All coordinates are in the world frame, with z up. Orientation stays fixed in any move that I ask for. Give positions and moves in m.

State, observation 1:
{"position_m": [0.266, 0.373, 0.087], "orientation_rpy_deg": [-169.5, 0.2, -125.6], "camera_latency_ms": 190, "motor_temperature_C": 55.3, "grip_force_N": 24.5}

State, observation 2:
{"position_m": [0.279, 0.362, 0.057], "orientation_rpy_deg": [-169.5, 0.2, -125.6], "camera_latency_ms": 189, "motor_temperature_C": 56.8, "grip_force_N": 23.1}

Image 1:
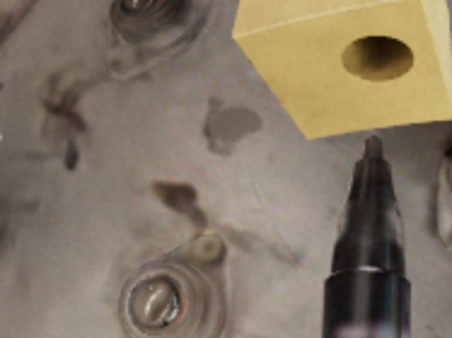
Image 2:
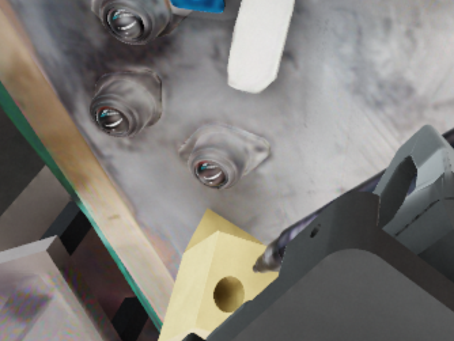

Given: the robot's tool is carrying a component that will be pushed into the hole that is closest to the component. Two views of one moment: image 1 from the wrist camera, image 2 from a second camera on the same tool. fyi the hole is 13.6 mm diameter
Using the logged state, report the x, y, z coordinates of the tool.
[0.279, 0.362, 0.057]
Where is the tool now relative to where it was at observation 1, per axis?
[0.013, -0.011, -0.030]
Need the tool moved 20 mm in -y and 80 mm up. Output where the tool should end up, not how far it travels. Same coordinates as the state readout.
[0.279, 0.342, 0.137]
